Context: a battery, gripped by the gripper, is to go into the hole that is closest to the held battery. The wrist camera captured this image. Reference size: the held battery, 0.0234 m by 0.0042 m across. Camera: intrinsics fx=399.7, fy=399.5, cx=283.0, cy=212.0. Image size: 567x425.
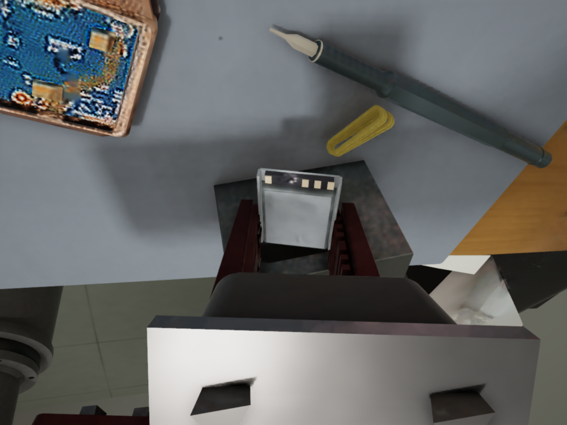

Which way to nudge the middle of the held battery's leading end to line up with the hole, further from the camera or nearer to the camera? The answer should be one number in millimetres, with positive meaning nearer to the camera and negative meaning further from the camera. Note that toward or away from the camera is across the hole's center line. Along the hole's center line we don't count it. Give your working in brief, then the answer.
Leading end at (295, 243), hole at (296, 247)
Gap along the axis ≈ 7.5 mm
Pushed straight in, it lands at (295, 256)
Its miss has a component of 8.9 px nearer to the camera
Scale that way ≈ 2.35 px/mm
Offset = 8.9 / 2.35 = 3.8 mm
Answer: -3.8

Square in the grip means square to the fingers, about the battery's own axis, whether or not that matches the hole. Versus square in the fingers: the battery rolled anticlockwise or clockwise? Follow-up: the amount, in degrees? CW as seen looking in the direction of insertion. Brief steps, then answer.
Across its leading end, its midline runs from (260, 239) to (330, 247)
Square in the fingers, that would run from (260, 242) to (330, 244)
So it's rolled about 6° clockwise
Answer: 6 deg clockwise

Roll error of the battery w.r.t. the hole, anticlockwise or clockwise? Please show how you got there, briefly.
Across its leading end, its midline runs from (260, 239) to (330, 247)
Matched to the hole, that would run from (260, 249) to (329, 237)
So it's rolled about 20° clockwise
Answer: clockwise

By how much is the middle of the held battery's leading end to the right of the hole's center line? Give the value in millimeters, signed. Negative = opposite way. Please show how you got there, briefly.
Leading end at (295, 243), hole at (296, 247)
Gap along the axis ≈ 7.5 mm
Pushed straight in, it lands at (295, 256)
Its miss has a component of 0.8 px to the left
Scale that way ≈ 2.86 px/mm
Offset = 0.8 / 2.86 = 0.3 mm
Answer: -0.3

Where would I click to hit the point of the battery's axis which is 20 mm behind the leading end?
(297, 203)

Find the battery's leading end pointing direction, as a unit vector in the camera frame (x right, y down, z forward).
[-0.01, 0.65, 0.76]

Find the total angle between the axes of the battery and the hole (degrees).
2
